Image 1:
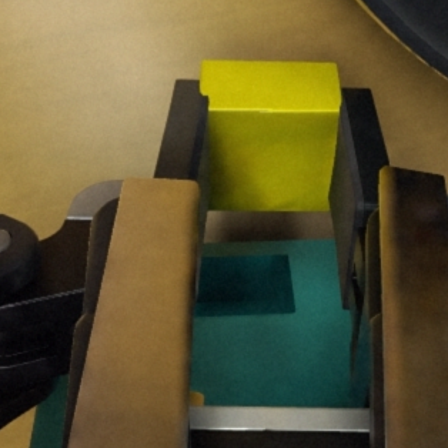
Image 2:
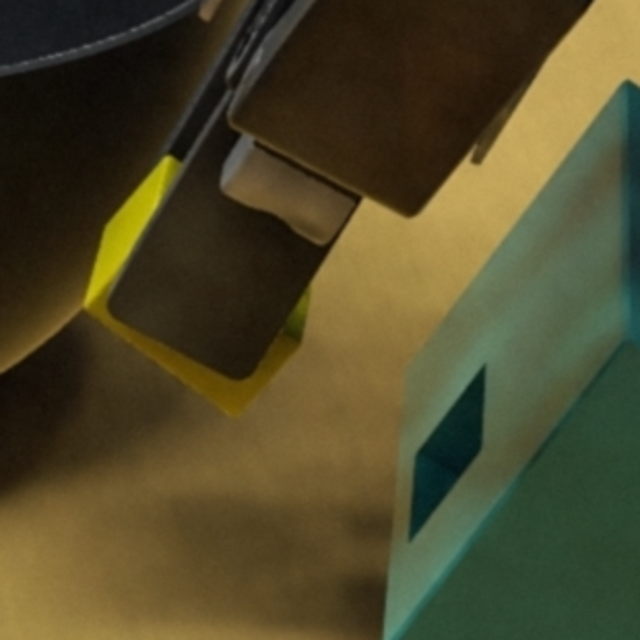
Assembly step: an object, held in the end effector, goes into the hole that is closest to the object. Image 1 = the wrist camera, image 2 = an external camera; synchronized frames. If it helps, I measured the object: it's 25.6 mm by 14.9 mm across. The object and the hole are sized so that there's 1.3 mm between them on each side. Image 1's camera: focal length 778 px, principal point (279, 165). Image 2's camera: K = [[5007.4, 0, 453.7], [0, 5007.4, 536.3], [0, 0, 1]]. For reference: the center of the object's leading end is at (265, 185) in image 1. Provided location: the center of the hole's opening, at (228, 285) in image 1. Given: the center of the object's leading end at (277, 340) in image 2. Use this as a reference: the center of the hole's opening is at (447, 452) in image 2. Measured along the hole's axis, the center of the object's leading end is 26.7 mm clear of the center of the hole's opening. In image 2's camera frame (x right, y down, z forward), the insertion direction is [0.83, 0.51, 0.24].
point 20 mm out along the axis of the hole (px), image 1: (229, 219)
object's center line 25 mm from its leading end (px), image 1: (270, 88)
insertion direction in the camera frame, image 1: [-0.04, 0.78, 0.63]
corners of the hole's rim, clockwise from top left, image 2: (486, 360), (482, 449), (407, 546), (414, 454)
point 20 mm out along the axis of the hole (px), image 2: (325, 375)
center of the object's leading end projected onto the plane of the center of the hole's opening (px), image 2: (439, 442)
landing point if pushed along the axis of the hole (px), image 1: (261, 275)
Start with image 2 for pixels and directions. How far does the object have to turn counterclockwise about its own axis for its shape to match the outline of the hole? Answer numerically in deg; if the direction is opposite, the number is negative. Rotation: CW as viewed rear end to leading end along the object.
3
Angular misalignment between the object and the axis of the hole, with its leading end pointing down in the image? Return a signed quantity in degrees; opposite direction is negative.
4
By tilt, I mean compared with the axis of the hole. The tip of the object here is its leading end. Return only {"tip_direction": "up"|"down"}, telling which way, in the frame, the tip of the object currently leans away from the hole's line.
{"tip_direction": "down"}
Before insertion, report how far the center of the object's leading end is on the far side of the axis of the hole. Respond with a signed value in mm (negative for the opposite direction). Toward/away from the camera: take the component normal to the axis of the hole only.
8
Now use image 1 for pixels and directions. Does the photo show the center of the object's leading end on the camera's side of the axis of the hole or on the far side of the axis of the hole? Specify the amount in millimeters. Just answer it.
far side, 3 mm
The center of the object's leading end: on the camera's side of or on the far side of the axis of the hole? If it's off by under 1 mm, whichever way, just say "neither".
far side
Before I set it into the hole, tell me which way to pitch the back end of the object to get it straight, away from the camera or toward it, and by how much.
Away from the camera by 4°
